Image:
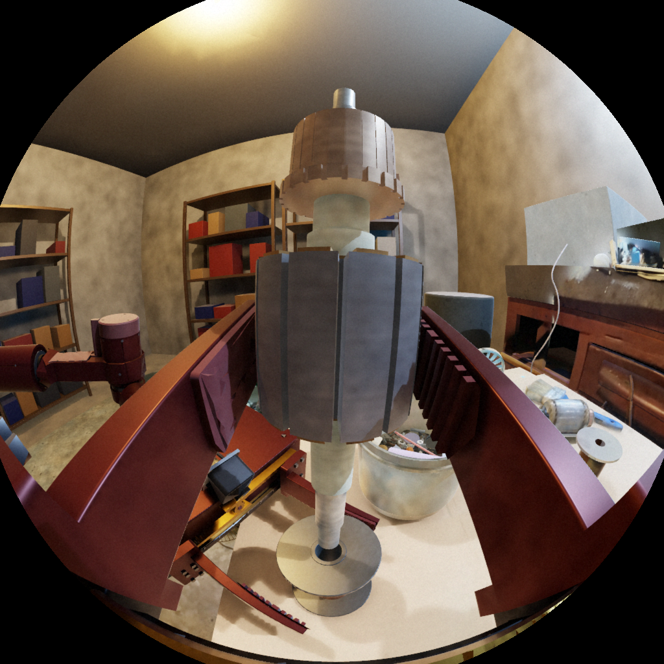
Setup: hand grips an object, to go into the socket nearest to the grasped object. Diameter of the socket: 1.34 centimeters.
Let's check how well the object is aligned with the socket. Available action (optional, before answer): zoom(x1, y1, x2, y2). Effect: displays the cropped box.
zoom(290, 490, 390, 590)
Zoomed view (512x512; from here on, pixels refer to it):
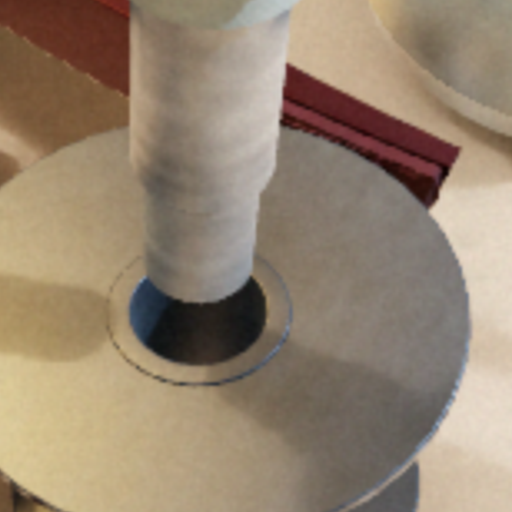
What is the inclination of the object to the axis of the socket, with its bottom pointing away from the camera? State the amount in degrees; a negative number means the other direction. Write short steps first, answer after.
If it were straight, the object would be seen about 28° from end-on
It's seen about 31° from end-on
Its rear end leans 31 - 28 = 3° farther from the camera, so its bottom points closer to the camera
=> -3
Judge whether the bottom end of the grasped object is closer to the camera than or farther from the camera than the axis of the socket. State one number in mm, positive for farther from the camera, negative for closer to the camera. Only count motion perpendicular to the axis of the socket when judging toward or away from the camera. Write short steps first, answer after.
Bottom at (197, 266), socket at (198, 309)
Gap along the axis ≈ 14.6 mm
Pushed straight in, it lands at (203, 326)
Its miss has a component of 16.5 px closer to the camera
Scale that way ≈ 7.79 px/mm
Offset = 16.5 / 7.79 = 2.1 mm
=> -2.1
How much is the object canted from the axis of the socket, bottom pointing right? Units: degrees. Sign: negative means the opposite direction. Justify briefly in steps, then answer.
Bottom at (197, 266)
30 mm back along its center line: (207, 82)
If it were straight, that would be at (183, 98)
The difference has a component of 25.0 px right
At about 12.84 px/mm, that's 25.0 / 12.84 = 1.9 mm
Its rear end leans asin(1.9 / 30) = 4° that way, so its bottom points left
=> -4
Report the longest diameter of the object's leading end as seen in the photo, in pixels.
107 px
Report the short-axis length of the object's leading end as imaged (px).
81 px
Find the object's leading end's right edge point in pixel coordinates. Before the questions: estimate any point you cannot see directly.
(251, 263)
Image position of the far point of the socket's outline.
(193, 257)
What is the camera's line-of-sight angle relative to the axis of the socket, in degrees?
26°
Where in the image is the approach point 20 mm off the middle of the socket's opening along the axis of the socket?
(190, 223)
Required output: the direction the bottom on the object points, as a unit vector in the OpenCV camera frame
[-0.03, 0.99, 0.16]
